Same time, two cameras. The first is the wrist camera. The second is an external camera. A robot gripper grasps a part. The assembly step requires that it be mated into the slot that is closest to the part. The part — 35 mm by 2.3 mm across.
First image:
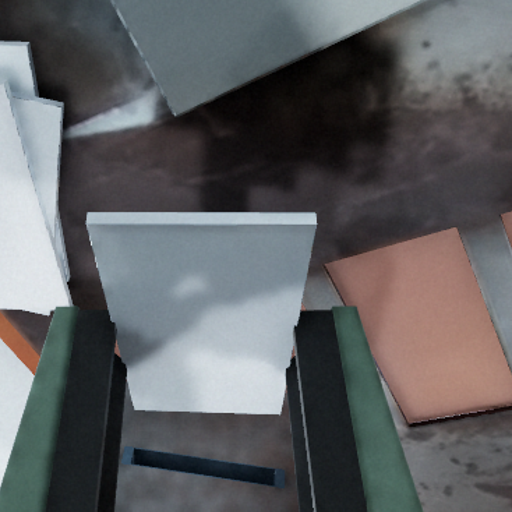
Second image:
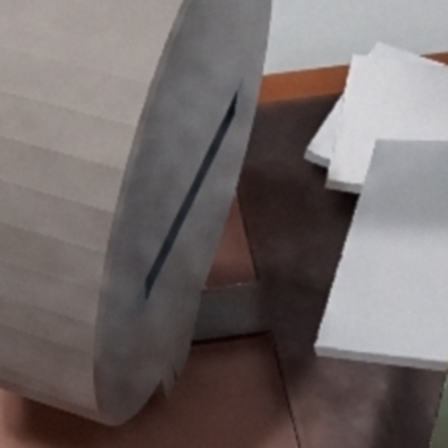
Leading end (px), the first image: (206,407)
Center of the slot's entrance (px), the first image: (202,466)
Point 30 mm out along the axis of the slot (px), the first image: (207,394)
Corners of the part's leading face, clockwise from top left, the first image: (135,401), (279,405), (280,414), (135,410)
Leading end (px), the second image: (347,242)
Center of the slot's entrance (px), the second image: (193,191)
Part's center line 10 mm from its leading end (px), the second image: (422,248)
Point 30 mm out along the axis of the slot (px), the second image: (404,249)
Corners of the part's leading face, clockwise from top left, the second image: (376,139), (377,150), (316,354), (314,344)
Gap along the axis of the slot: 23 mm
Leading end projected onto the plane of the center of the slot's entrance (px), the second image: (192,199)
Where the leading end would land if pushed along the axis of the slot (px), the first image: (203,460)

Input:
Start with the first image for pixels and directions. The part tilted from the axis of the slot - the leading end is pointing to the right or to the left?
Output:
Right

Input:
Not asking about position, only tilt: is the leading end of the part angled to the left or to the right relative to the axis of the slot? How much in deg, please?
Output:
Right, 2 deg

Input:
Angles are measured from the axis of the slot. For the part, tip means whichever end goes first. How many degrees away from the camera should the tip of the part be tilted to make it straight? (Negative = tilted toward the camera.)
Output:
-15°

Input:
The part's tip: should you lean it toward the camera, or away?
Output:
toward

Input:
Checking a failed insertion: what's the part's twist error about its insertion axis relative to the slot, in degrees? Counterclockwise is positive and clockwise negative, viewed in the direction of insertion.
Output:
6°

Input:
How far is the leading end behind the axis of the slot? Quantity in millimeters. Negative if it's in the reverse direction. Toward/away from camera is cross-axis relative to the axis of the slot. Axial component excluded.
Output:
+2
